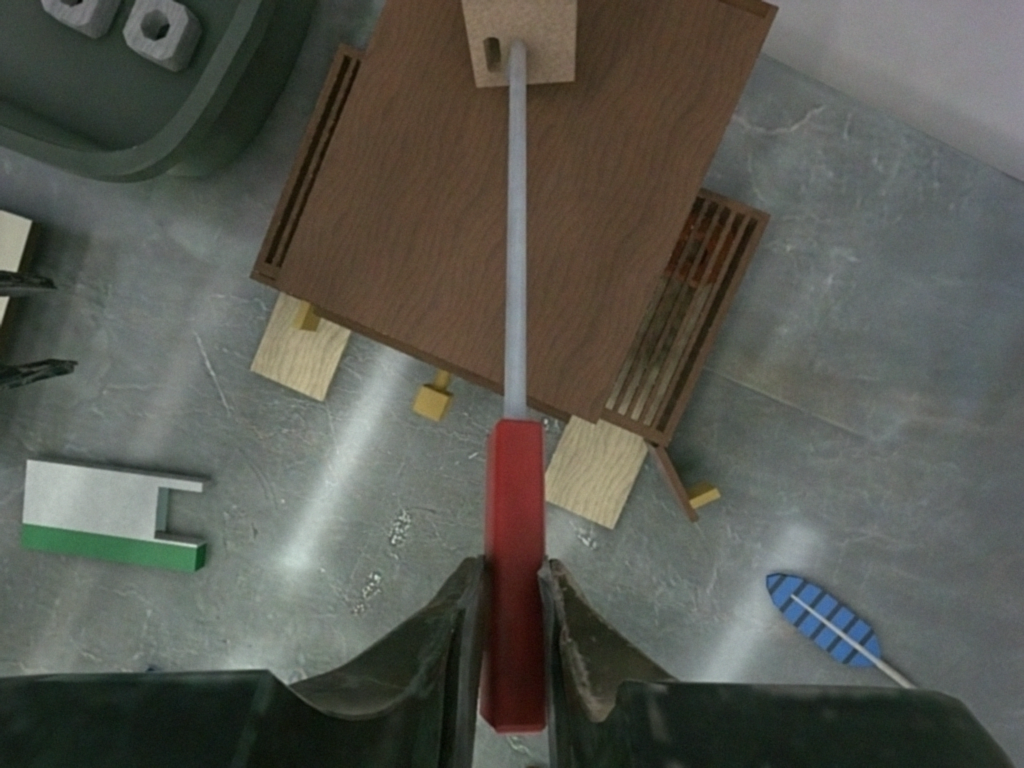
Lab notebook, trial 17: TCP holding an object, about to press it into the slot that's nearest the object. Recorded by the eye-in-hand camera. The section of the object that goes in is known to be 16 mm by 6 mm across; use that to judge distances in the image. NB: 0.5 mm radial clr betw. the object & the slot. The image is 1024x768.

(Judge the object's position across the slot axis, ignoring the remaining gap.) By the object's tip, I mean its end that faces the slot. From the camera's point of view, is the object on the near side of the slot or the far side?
The near side.
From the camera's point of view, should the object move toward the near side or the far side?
Toward the far side.
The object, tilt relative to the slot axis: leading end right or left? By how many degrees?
Right, 1 deg
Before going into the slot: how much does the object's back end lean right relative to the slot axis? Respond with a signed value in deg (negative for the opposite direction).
-1
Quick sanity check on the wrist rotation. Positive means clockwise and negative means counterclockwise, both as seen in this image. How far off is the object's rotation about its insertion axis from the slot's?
17°
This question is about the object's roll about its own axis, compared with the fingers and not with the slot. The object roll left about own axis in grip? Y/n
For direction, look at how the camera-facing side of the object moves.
No
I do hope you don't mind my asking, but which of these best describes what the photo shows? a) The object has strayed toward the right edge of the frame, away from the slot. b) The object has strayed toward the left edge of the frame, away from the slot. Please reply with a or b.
a
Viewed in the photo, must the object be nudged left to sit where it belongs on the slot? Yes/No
Yes
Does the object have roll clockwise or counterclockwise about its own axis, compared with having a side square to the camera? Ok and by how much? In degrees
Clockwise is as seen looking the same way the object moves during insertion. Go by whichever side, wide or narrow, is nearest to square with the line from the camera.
Clockwise, 12 deg
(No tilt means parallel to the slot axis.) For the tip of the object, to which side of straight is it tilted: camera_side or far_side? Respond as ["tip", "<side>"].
["tip", "far_side"]
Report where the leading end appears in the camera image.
[515, 58]
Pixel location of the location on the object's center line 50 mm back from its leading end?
[514, 143]
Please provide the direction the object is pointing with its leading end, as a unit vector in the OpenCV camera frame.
[0.01, -0.91, 0.41]
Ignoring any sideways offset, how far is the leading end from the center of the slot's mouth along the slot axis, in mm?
2.9 mm
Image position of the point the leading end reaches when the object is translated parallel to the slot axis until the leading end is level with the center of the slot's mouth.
[515, 53]
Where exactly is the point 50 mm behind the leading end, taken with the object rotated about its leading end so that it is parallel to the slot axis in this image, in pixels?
[515, 153]
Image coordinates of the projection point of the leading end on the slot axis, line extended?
[492, 60]
